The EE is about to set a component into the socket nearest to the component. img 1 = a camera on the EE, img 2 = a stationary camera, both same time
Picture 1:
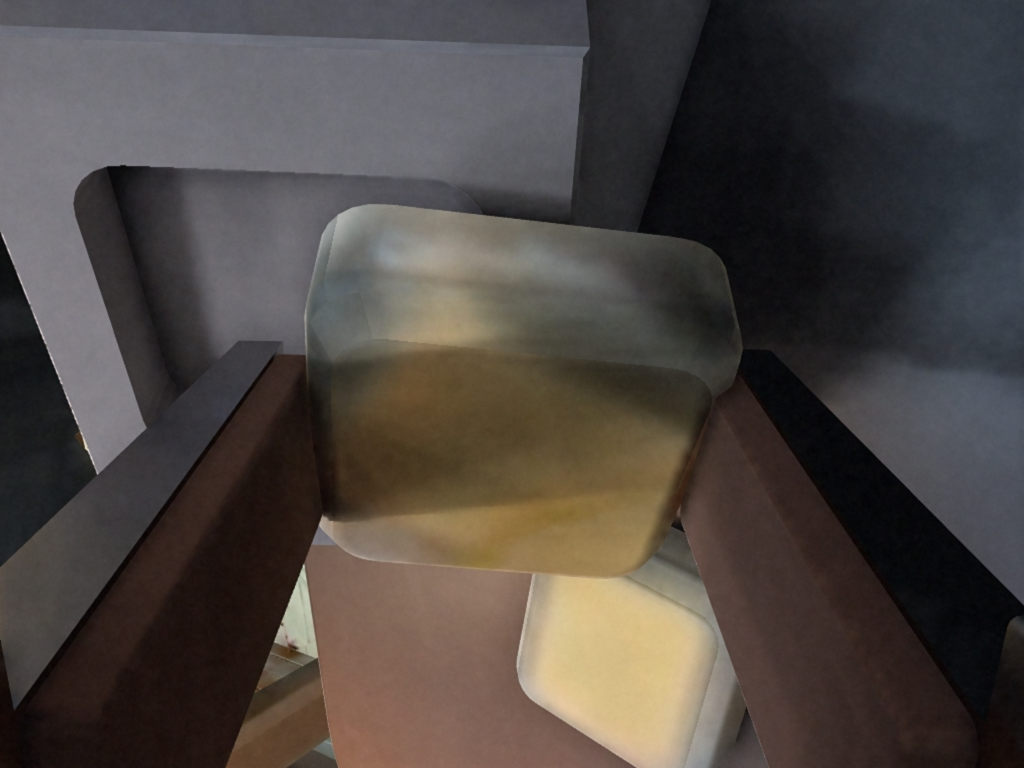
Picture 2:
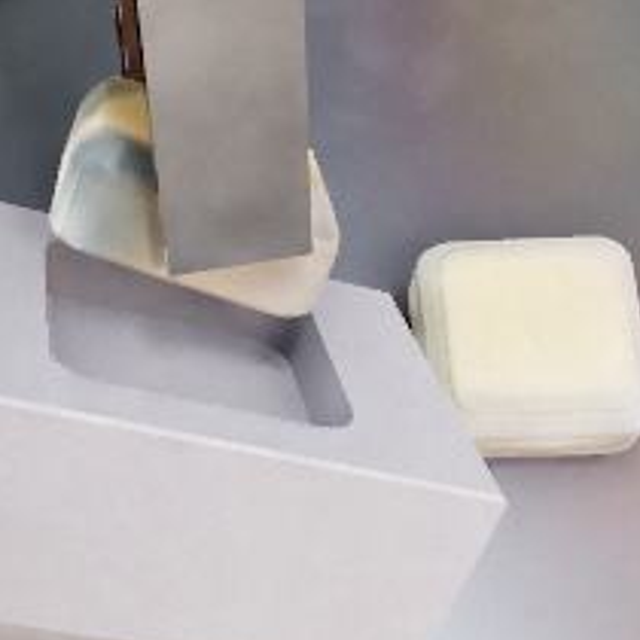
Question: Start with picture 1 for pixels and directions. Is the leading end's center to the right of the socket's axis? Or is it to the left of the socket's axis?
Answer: Right

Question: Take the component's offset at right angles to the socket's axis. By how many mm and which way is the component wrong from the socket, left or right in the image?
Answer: 19.3 mm right

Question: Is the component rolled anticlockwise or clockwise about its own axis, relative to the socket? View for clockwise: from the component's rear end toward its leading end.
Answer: Clockwise

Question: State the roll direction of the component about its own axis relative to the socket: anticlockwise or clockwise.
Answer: Clockwise

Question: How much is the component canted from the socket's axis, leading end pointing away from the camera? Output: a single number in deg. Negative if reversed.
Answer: -3.3

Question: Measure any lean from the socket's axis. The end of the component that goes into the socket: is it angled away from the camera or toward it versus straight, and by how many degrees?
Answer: Toward the camera, 3.3°
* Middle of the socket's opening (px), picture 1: (299, 336)
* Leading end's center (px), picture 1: (508, 362)
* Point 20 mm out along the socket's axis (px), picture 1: (253, 501)
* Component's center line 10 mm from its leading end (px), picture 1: (507, 446)
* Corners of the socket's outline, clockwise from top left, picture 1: (57, 163), (488, 178), (484, 468), (155, 456)
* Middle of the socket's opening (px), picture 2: (192, 327)
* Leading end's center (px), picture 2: (178, 235)
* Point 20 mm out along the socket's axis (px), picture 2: (247, 166)
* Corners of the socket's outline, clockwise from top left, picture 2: (42, 233), (302, 292), (365, 436), (49, 371)
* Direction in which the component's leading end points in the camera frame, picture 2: [-0.33, 0.80, 0.50]
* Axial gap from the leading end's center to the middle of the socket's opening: 3.0 mm
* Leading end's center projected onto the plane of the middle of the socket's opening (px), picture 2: (171, 256)
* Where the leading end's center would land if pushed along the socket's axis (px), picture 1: (509, 340)
